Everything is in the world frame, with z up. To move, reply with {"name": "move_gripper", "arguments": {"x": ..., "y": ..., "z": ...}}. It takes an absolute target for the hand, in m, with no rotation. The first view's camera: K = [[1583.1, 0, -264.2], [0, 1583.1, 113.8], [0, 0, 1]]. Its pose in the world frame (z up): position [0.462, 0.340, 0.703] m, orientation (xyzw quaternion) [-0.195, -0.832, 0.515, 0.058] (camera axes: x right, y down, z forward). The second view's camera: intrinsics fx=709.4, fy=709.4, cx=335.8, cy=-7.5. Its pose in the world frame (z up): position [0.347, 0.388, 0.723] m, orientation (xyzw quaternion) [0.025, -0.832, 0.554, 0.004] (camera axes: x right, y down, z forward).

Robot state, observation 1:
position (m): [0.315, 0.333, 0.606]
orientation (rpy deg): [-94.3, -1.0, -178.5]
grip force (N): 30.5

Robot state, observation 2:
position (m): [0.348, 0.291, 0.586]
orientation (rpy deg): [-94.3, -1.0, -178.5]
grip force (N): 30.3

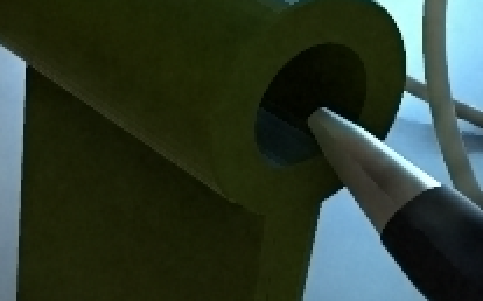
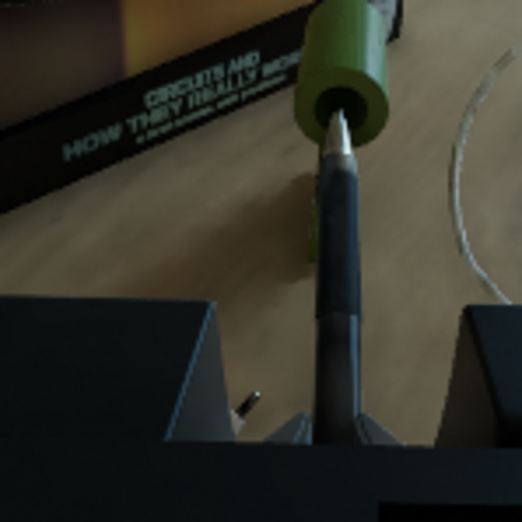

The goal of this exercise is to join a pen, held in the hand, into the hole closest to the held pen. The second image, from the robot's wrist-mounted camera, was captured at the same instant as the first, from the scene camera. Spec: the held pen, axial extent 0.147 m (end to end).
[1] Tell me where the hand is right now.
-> [0.348, 0.291, 0.586]
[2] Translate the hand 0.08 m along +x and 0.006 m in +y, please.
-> {"name": "move_gripper", "arguments": {"x": 0.428, "y": 0.297, "z": 0.586}}
